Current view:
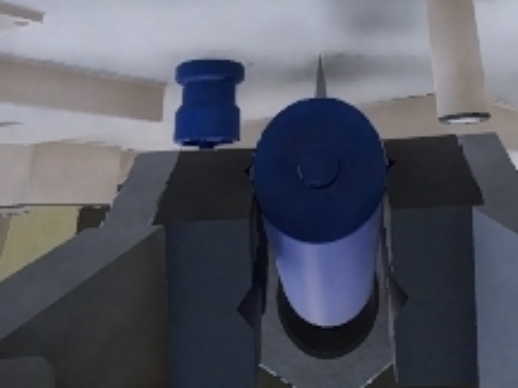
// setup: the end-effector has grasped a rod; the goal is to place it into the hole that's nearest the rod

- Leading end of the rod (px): (328, 269)
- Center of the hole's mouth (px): (328, 292)
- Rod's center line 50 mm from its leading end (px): (320, 163)
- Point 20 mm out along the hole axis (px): (328, 303)
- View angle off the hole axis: 4°

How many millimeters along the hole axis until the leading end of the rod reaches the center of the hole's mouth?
Hard to tell when looking along the axis: roughly 8 to 24 mm. A look from the side would help.
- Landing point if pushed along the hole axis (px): (328, 265)
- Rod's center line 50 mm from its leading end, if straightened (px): (328, 293)

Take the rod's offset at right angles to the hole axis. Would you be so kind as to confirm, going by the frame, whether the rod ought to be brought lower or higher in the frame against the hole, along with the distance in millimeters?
Lower, 4.0 mm

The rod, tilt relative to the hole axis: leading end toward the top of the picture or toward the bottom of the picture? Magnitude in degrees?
Down, 13°

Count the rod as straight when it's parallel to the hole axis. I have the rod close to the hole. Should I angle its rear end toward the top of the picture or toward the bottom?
Bottom
